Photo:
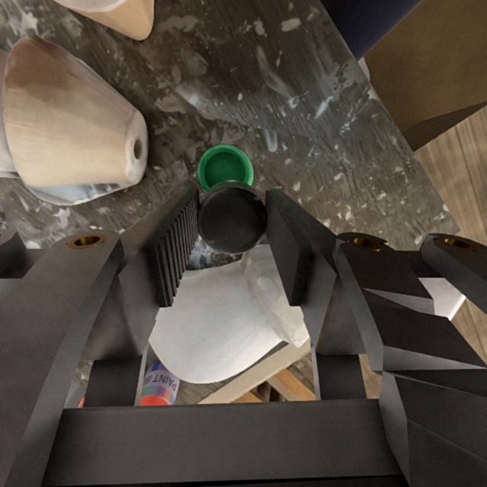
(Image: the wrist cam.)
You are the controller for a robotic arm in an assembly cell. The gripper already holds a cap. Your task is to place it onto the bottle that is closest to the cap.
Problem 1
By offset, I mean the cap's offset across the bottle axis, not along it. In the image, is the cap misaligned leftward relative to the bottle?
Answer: No
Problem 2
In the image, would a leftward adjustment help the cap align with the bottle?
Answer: Yes
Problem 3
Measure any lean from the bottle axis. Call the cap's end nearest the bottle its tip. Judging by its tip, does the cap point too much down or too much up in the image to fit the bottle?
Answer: up
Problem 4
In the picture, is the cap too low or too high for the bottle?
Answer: It's too low in the picture.
